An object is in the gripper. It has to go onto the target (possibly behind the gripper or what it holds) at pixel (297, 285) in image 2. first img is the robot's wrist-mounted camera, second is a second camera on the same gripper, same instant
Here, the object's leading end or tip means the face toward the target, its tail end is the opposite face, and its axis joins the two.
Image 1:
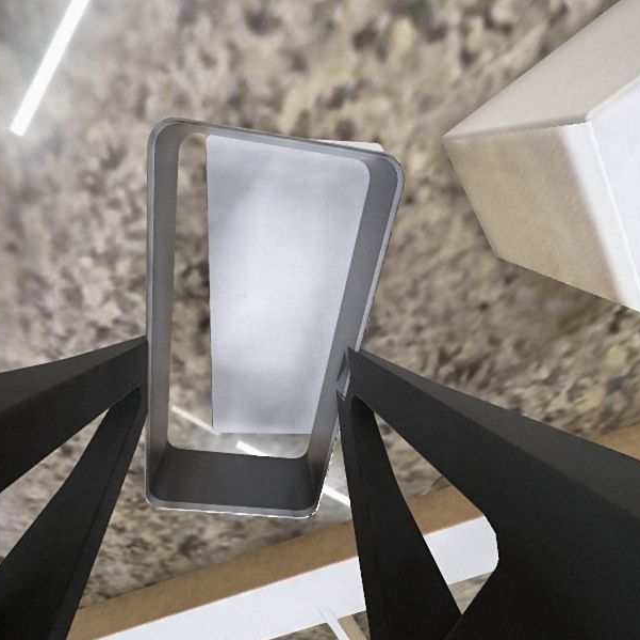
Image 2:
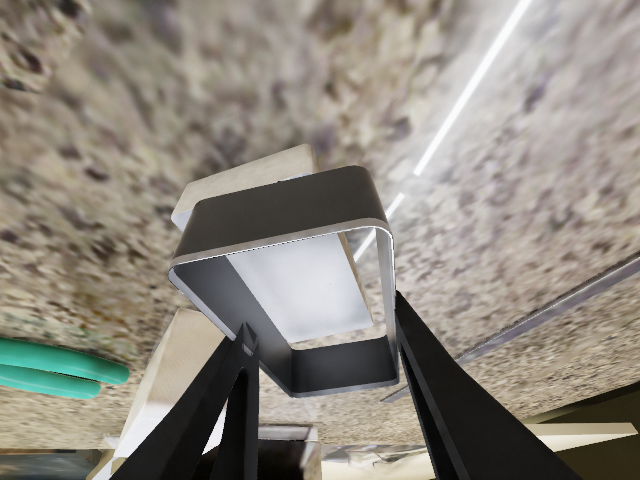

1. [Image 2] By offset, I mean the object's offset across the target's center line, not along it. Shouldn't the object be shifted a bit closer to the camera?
No

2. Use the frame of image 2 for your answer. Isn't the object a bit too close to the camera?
Yes

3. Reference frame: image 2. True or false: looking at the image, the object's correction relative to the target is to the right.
False

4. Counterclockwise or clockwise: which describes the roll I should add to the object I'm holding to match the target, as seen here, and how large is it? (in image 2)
Counterclockwise, 5°.
